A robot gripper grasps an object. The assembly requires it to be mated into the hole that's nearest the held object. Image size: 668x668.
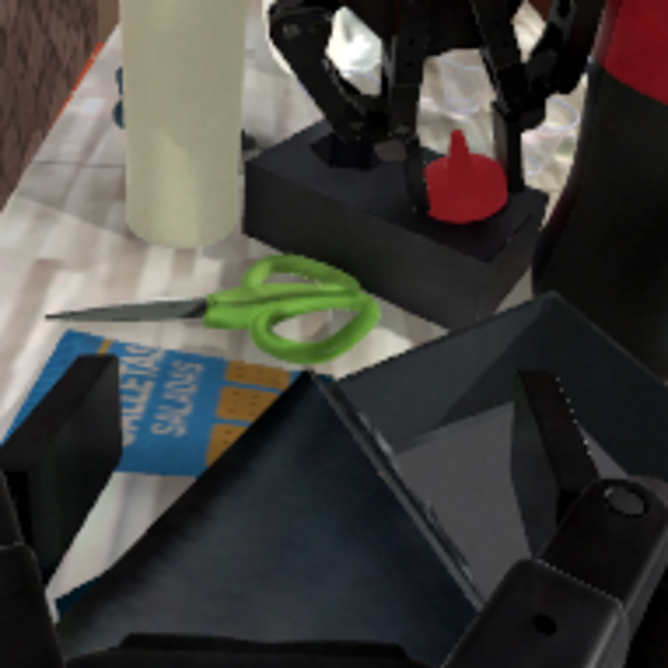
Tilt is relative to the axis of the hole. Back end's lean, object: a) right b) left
b

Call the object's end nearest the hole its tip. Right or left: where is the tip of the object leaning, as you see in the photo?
right

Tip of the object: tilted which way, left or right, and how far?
14° to the right

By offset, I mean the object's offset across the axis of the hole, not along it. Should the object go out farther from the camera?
Yes

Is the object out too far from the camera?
No

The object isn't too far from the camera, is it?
No, it isn't.

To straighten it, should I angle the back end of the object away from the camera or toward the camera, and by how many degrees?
Away from the camera, 5 degrees

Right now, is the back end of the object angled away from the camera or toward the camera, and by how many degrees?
Toward the camera, 5 degrees
